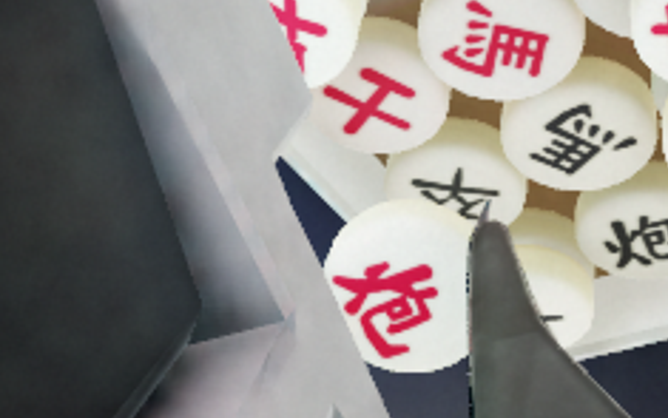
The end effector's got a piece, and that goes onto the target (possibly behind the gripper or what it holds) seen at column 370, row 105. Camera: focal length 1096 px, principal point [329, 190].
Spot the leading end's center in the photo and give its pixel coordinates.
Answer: [411, 274]

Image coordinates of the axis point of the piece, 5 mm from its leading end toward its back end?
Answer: [408, 287]

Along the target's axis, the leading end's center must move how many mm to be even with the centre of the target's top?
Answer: 31.3 mm

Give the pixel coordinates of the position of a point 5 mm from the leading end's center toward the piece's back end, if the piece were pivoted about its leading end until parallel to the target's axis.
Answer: [408, 299]

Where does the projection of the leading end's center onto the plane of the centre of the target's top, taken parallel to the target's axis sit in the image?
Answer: [431, 133]

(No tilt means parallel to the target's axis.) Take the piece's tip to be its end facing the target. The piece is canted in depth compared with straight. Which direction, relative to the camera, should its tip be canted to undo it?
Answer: Toward the camera

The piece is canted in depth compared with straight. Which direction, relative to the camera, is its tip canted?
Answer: Away from the camera

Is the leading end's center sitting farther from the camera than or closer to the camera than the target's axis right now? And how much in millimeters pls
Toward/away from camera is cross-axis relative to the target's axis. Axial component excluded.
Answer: 4.5 mm farther

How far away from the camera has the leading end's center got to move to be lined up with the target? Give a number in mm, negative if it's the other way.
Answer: -4.5

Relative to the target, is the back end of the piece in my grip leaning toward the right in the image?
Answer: No

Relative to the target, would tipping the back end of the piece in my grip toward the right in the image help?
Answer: Yes
